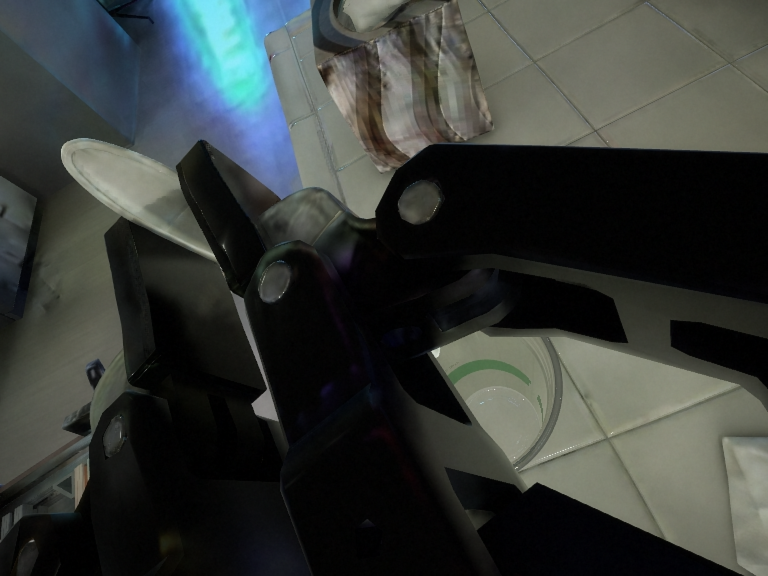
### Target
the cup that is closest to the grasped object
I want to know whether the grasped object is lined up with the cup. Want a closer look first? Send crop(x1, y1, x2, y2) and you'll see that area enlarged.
crop(290, 200, 630, 540)
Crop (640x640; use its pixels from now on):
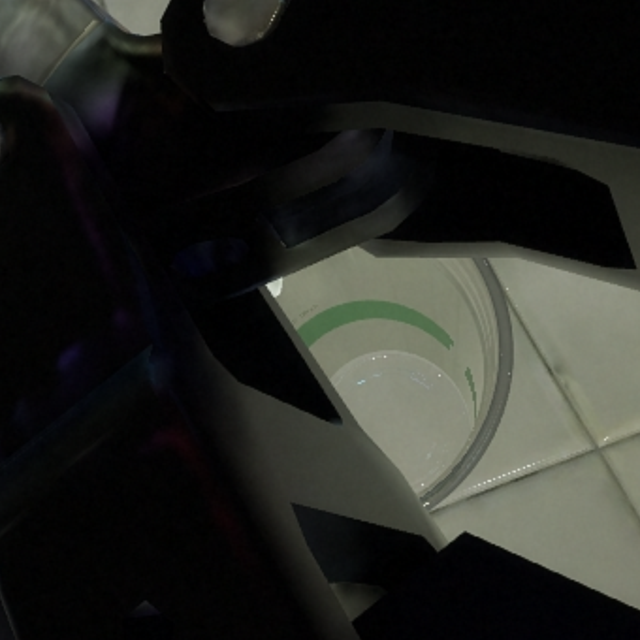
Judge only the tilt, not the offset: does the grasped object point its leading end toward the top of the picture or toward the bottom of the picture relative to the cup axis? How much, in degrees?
Hard to tell from this view: somewhere between 22° up and 6° down. A closer look or another angle would help.
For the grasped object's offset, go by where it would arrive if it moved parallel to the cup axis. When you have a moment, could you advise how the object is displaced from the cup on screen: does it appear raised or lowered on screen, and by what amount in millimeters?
Raised, 2 mm
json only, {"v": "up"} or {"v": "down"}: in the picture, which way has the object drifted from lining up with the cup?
{"v": "up"}
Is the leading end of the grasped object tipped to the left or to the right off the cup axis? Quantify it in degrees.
Hard to tell from this view: probably between 5° left and 24° right. I'd look again from closer, or from another side.
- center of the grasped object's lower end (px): (273, 297)
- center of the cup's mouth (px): (313, 340)
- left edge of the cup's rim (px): (151, 359)
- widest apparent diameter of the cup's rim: 355 px
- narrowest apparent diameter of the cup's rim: 339 px
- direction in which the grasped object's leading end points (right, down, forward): [0.44, 0.33, 0.84]
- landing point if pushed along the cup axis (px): (306, 334)
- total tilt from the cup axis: 8°
